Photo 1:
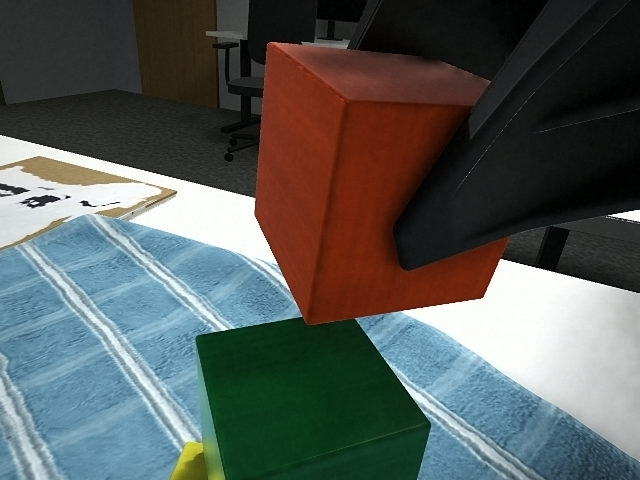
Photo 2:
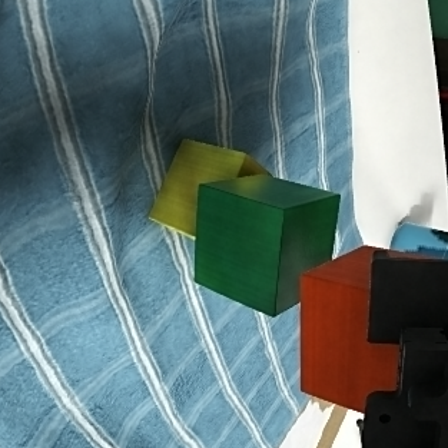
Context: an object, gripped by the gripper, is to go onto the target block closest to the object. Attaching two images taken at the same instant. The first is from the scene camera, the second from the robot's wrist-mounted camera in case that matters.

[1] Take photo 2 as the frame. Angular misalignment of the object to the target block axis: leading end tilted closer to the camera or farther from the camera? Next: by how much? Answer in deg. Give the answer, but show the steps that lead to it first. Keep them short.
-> If it were straight, the object would be seen about 67° from end-on
It's seen about 63° from end-on
Its rear end leans 67 - 63 = 4° closer to the camera, so its leading end points farther from the camera
So: farther, 4°
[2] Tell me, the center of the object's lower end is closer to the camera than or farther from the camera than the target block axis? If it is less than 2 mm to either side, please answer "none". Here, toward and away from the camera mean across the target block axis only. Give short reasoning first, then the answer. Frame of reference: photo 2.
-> Photo 2: leading end at [333, 314], target block at [309, 252]
Photo 1: leading end at [359, 254], target block at [302, 374]
Let g be the gap along the axis, d the offset away from photo 2's camera, and s the offset downward in photo 2
s ≈ 22.4 mm
In photo 2 it looks 16.7 mm out along the axis: 0.89 g + 0.46 d - 0.03 s = 16.7
In photo 1 it looks 13.7 mm across the axis (right is positive): -1.0 d + 0.06 s = 13.7
Solving: g = 25.9 mm, d = -12.4 mm
So: closer
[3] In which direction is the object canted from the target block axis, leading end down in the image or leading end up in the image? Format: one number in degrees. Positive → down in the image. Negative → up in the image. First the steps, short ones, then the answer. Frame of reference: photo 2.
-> Leading end at [333, 314]
10 mm back along its center line: [354, 320]
If it were straight, that would be at [354, 322]
The difference has a component of 1.8 px up in the image
At about 2.44 px/mm, that's 1.8 / 2.44 = 0.7 mm
Its rear end leans asin(0.7 / 10) = 4° that way, so its leading end points down in the image
So: 4
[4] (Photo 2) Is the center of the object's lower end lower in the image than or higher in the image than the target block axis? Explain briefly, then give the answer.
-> Leading end at [333, 314], target block at [309, 252]
Gap along the axis ≈ 26.0 mm
Pushed straight on, it lands at [281, 295]
Its miss has a component of 49.4 px down in the image
Scale that way ≈ 2.21 px/mm
Offset = 49.4 / 2.21 = 22.4 mm
So: lower
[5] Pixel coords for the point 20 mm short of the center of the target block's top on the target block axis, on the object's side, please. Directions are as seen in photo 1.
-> [307, 314]
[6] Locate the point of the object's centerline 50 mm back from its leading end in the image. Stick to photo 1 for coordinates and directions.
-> [402, 72]
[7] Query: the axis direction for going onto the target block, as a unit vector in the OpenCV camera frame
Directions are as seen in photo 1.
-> [-0.07, 0.89, 0.46]
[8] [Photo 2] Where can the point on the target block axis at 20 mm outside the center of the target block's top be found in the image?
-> [347, 264]
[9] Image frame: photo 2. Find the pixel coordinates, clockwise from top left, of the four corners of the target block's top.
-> [284, 209], [342, 193], [329, 286], [274, 319]
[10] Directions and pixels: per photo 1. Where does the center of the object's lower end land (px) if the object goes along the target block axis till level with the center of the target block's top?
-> [350, 327]
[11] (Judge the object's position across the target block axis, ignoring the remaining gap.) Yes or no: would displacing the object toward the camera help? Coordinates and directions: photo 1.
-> Yes
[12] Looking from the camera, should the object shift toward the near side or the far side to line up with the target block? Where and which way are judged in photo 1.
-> Near side
